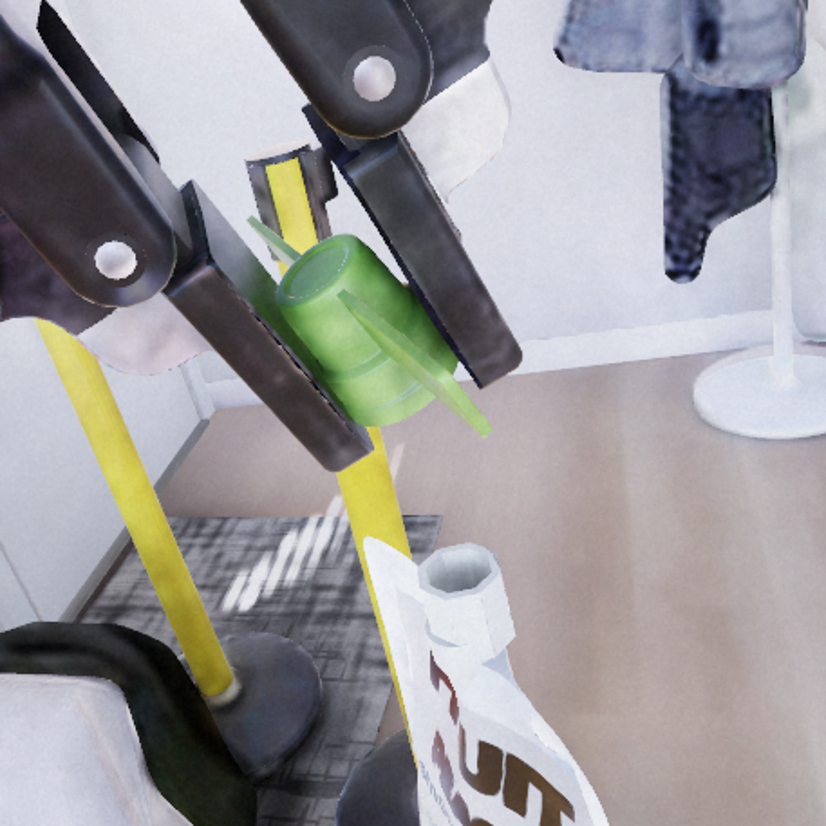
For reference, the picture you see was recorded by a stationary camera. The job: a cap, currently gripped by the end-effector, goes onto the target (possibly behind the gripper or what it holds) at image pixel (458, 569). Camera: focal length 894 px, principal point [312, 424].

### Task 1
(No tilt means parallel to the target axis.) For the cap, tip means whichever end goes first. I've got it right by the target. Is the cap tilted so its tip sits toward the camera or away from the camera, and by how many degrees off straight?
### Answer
Tip away from the camera, 10°
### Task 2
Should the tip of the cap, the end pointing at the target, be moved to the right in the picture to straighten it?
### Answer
No
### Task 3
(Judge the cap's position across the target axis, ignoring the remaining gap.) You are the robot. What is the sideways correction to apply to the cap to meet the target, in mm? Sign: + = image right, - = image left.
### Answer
+0.7 mm
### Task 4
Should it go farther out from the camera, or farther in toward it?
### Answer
Farther in toward the camera, 4.2 mm.
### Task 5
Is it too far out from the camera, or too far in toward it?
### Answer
Too far out from the camera, 4.2 mm.
